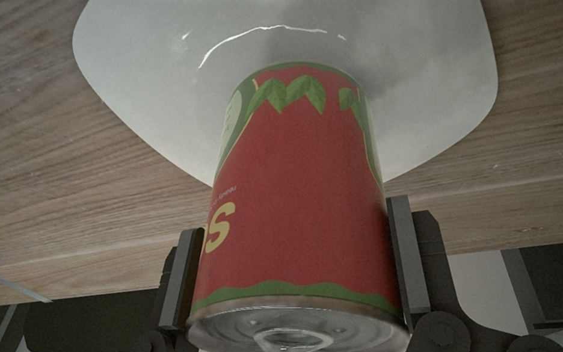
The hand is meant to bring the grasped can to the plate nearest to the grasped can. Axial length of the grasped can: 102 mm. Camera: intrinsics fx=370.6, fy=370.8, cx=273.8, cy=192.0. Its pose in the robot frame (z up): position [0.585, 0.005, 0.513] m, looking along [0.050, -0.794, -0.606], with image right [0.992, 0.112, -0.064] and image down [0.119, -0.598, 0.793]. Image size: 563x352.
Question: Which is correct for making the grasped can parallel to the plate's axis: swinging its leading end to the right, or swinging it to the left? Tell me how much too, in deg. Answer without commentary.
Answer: 1° right
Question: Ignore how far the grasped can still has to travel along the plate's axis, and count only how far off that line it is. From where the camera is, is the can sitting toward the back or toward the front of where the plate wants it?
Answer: front
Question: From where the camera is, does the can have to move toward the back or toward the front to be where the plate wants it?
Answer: back
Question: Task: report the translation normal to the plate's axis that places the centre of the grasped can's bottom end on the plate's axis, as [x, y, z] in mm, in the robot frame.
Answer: [-3.8, -24.7, 0.0]
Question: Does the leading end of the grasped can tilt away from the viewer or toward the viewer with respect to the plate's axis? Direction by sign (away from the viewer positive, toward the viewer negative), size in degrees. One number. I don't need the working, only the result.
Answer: -1
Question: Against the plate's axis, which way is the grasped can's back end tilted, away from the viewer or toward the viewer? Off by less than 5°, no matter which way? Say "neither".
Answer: neither
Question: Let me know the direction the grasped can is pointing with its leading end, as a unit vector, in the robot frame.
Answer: [-0.02, 0.02, -1.00]
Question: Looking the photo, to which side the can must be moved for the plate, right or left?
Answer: Left
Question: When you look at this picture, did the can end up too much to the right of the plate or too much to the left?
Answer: right
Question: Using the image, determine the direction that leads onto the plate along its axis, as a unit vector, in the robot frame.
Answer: [0.00, 0.00, -1.00]
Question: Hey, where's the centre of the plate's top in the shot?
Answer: x=285, y=114
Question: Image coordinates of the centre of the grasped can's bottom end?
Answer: x=297, y=116
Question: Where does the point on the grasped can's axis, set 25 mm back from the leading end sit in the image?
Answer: x=297, y=156
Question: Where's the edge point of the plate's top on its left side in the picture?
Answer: x=184, y=110
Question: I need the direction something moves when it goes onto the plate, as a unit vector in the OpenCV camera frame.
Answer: [0.06, -0.79, 0.61]
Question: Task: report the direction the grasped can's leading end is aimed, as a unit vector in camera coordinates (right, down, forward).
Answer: [0.05, -0.81, 0.59]
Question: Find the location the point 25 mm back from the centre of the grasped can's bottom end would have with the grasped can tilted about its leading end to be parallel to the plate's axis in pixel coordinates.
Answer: x=296, y=155
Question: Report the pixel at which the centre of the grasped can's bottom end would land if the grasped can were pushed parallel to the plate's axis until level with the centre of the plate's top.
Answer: x=299, y=79
